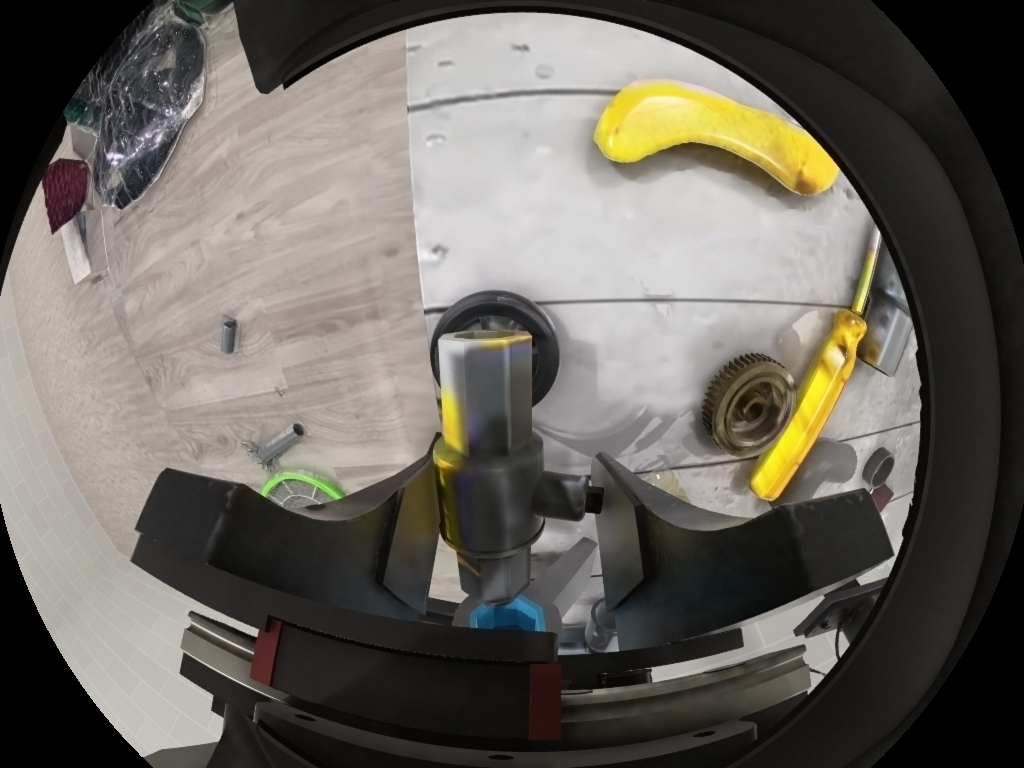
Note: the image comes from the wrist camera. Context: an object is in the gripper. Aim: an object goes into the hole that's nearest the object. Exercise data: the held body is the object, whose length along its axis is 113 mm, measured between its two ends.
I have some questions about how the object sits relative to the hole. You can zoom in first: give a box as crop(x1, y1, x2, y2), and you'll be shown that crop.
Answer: crop(270, 280, 660, 670)
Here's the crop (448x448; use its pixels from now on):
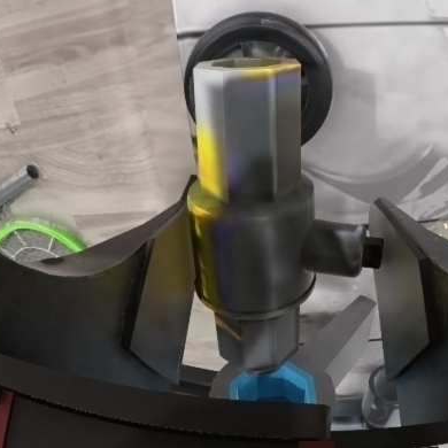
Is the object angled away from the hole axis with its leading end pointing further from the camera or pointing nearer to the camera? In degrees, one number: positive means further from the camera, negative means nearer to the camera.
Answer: -9
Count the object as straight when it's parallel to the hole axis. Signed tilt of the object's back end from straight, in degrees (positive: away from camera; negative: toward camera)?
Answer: +9°
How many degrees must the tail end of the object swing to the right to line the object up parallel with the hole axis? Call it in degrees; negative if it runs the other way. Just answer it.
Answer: 1
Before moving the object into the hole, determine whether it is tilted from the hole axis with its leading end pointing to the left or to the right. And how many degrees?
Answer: 1° right
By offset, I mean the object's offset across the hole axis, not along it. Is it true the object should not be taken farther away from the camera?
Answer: Yes
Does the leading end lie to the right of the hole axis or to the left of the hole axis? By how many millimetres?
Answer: 5 mm left
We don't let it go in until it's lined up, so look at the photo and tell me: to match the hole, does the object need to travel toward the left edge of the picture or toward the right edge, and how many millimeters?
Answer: Toward the right edge, 5 mm
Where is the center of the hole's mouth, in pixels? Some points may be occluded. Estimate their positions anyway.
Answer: (272, 395)
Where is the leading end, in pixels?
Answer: (259, 356)
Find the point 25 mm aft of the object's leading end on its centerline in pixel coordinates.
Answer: (257, 310)
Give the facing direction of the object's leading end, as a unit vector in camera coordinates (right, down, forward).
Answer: [0.01, 0.97, 0.23]
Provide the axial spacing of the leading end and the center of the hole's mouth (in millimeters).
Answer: 27
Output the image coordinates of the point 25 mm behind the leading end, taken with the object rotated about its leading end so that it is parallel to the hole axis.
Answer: (258, 317)
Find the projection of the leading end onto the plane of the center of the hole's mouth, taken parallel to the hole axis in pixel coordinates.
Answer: (261, 389)
